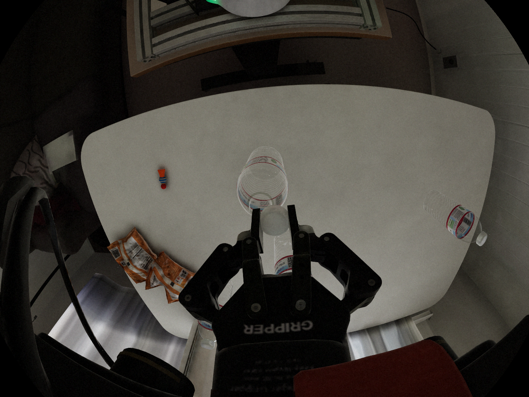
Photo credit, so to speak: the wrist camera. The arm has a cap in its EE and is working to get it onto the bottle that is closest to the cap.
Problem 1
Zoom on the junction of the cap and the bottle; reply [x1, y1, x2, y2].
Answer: [220, 150, 320, 250]
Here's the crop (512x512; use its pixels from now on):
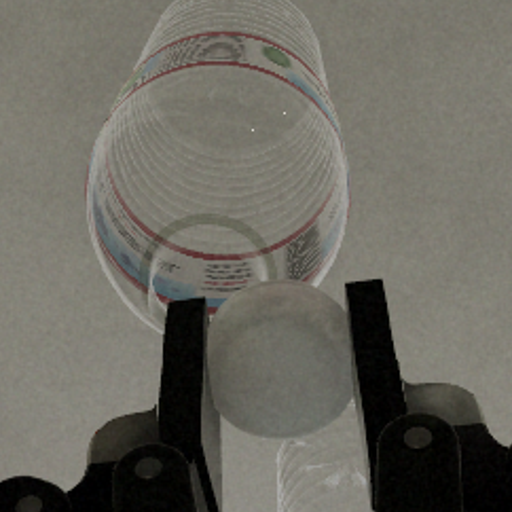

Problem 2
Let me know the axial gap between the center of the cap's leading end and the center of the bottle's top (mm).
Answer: 8.2 mm

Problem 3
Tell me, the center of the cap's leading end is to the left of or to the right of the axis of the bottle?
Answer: right

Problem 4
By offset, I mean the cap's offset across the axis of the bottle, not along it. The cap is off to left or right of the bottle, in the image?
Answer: Right

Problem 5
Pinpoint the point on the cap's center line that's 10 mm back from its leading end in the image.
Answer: (281, 371)

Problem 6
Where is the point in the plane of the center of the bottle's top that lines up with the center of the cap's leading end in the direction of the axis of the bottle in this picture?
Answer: (279, 329)

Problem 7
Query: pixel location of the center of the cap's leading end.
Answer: (280, 350)

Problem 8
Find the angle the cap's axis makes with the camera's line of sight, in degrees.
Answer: 23°

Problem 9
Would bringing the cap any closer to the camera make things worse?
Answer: No

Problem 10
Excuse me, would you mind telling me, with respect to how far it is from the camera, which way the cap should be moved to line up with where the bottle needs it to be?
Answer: Nearer the camera

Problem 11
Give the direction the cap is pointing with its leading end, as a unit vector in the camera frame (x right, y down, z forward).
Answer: [0.03, -0.29, 0.96]

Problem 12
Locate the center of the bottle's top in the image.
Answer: (206, 301)

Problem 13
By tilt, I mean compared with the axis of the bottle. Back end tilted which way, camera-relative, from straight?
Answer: Toward the camera.

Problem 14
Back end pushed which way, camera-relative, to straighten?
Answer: Away from the camera.
